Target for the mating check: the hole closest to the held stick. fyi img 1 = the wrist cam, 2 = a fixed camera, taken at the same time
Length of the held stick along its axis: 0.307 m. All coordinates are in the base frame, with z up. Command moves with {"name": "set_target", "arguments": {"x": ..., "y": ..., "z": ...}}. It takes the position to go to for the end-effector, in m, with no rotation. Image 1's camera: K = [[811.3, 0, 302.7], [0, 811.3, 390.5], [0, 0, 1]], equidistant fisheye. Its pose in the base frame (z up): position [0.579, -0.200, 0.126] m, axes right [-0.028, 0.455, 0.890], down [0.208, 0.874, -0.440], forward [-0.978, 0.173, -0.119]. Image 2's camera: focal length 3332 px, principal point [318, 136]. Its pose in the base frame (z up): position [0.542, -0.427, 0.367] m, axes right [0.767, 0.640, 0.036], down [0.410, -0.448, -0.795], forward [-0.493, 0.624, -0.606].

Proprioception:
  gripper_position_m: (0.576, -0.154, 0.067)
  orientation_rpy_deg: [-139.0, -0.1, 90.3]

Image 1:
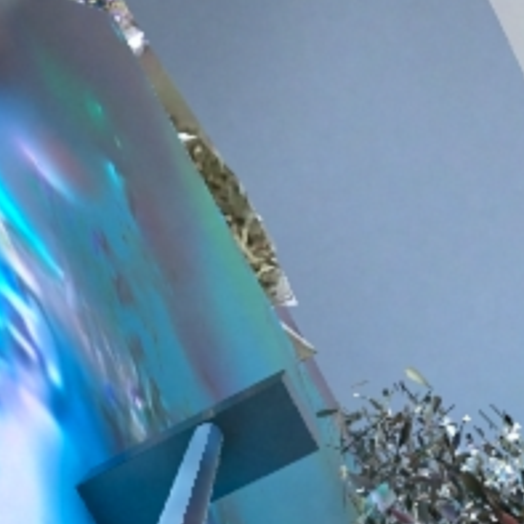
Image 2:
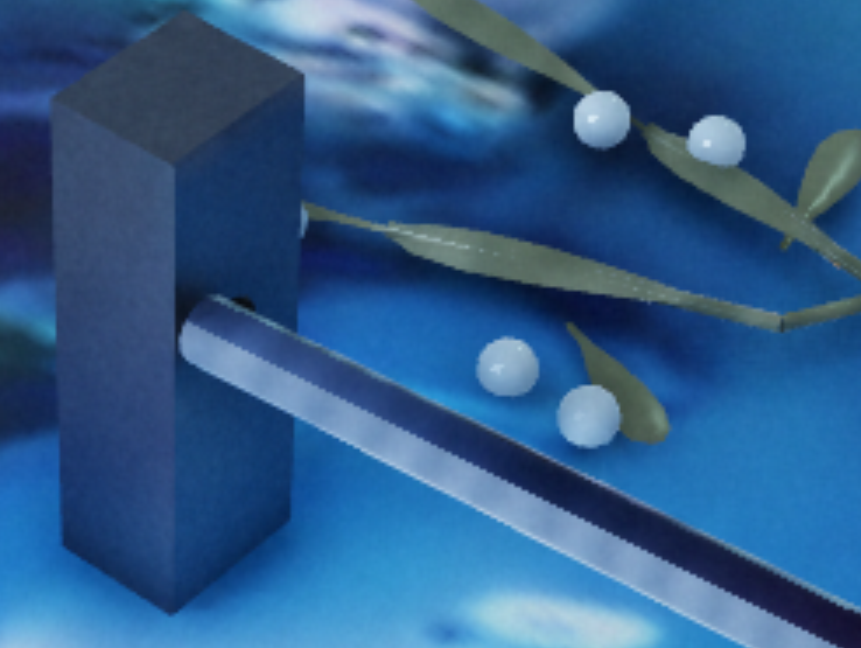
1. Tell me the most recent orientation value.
[-139.0, -0.1, 90.3]
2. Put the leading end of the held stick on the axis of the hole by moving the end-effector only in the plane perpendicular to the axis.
{"name": "set_target", "arguments": {"x": 0.576, "y": -0.148, "z": 0.062}}
